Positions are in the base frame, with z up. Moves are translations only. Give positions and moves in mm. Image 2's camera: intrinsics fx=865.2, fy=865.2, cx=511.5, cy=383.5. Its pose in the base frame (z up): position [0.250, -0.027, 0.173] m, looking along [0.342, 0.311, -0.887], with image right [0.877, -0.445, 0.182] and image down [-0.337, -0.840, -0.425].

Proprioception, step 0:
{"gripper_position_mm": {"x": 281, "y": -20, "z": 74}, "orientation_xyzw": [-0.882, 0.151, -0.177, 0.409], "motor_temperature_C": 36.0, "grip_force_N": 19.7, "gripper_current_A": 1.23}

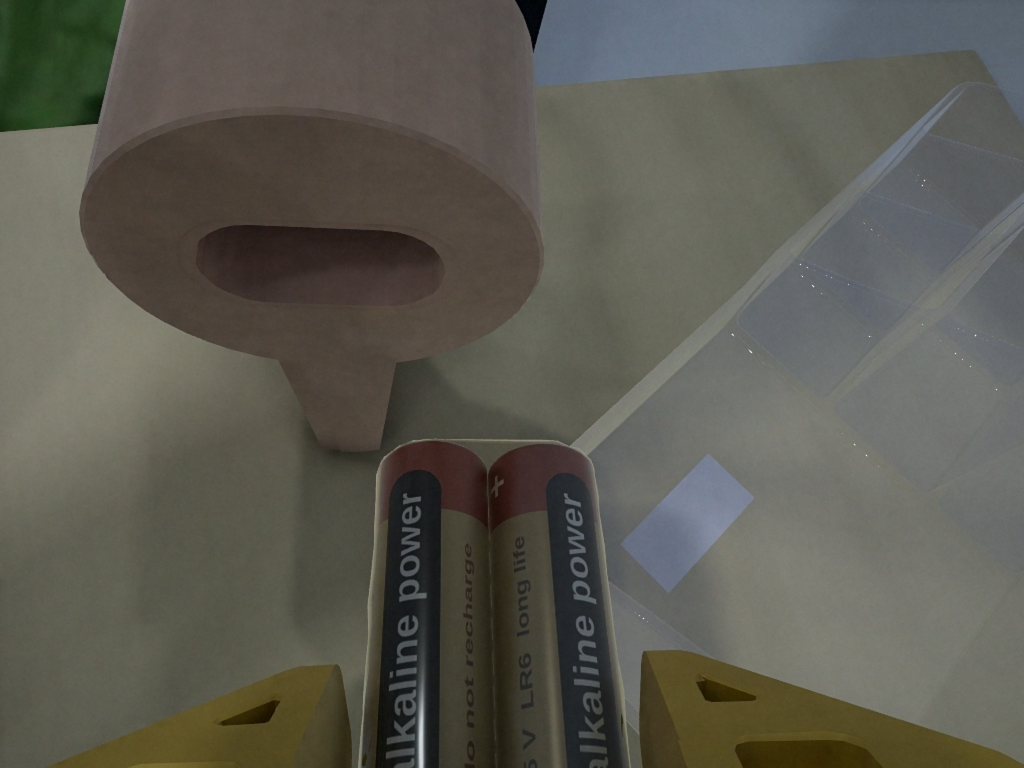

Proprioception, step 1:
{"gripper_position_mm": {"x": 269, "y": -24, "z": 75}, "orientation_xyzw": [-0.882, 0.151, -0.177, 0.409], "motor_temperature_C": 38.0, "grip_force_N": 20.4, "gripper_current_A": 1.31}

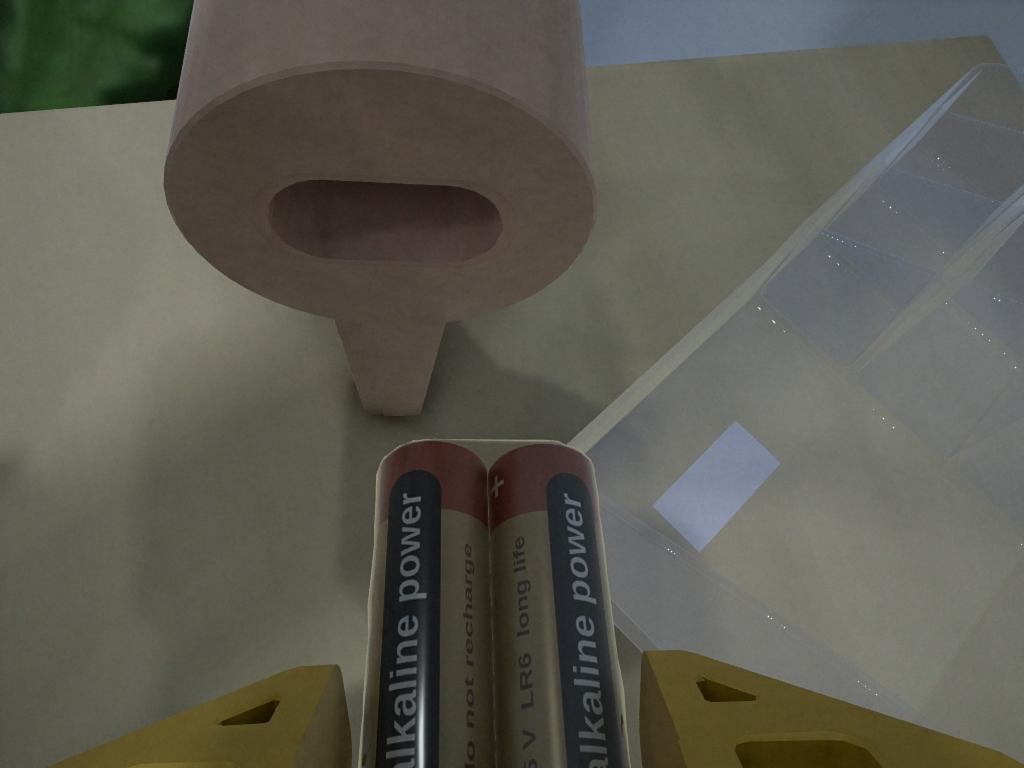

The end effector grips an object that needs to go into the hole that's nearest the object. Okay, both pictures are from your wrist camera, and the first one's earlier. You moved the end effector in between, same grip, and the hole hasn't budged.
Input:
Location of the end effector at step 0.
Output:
{"x": 281, "y": -20, "z": 74}
